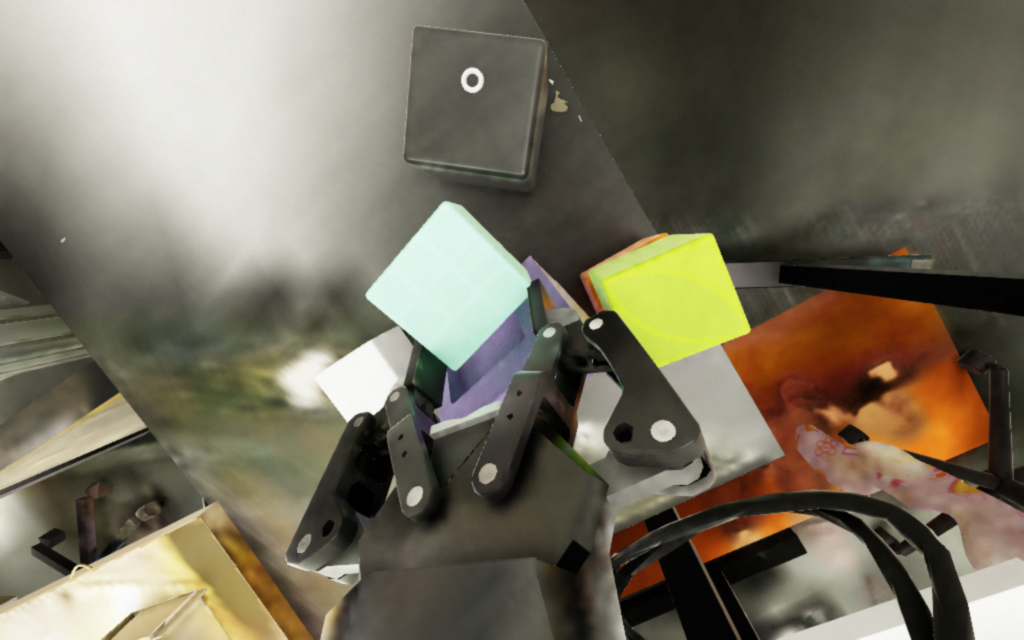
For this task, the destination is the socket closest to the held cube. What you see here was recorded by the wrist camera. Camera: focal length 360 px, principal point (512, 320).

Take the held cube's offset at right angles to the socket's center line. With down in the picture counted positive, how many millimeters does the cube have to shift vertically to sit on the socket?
19 mm
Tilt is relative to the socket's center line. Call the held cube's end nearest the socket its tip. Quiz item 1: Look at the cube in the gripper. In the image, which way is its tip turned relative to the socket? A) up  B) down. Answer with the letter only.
B
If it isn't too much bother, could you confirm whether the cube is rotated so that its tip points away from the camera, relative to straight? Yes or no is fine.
No
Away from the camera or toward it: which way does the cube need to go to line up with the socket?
away
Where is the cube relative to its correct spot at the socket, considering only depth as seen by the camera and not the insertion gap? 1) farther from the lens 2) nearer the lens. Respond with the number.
2
